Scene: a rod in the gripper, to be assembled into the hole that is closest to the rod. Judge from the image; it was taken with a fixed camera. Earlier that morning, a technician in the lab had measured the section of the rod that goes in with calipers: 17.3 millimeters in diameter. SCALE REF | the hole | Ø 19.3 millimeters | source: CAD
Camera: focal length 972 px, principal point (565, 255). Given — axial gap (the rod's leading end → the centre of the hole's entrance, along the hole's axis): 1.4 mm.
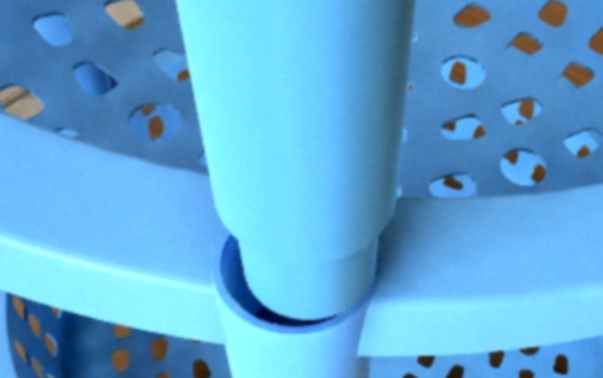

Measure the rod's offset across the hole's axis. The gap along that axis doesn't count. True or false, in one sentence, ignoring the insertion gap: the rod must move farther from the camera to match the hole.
True, it must move farther from the camera.
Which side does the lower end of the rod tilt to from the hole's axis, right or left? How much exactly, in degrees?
Right, 1°
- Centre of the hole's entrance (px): (297, 262)
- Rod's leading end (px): (310, 265)
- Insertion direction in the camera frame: [-0.21, 0.52, 0.83]
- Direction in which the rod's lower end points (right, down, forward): [-0.20, 0.51, 0.84]
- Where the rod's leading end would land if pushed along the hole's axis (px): (310, 270)
